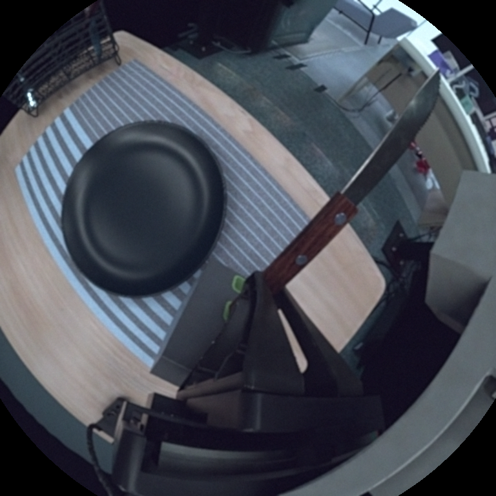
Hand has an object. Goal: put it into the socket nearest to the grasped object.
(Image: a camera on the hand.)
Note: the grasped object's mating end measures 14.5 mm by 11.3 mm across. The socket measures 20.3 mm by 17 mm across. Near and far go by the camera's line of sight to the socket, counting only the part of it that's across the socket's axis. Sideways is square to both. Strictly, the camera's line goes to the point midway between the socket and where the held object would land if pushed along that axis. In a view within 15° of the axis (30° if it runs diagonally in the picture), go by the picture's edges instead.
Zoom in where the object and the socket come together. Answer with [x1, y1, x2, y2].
[190, 270, 300, 380]
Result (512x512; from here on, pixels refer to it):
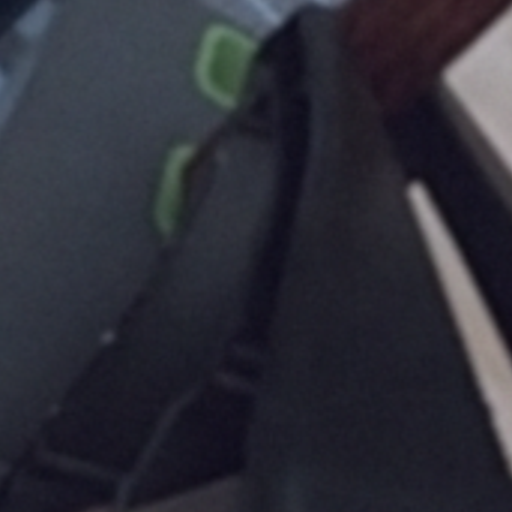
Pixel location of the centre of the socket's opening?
[230, 216]
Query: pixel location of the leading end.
[217, 204]
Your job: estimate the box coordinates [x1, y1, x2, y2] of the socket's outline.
[163, 149, 288, 285]
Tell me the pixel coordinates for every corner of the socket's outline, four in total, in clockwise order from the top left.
[185, 149], [288, 206], [277, 285], [163, 226]
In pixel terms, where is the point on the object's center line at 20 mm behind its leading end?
[292, 135]
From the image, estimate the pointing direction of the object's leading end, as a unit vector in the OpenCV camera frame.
[-0.54, 0.67, 0.52]
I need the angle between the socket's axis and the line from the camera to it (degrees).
47.1
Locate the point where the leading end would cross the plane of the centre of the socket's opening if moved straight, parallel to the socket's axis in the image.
[195, 226]
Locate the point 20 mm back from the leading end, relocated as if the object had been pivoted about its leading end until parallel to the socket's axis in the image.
[293, 126]
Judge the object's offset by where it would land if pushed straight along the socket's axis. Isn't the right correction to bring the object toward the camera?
No
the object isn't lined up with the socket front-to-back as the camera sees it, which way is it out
forward, toward the camera
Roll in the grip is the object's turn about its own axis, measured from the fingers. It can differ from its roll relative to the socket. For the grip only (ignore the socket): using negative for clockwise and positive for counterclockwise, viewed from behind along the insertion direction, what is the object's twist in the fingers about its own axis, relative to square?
5.2°
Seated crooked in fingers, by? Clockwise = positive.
-5.2°
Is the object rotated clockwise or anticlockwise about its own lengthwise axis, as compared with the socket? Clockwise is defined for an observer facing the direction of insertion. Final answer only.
anticlockwise
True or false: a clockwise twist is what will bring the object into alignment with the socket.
True
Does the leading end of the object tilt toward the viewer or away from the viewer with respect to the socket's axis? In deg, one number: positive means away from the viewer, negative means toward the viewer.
4.2
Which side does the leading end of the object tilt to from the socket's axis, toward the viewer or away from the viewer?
away
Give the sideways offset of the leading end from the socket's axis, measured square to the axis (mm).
7.6
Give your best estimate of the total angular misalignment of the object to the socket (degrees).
4.7
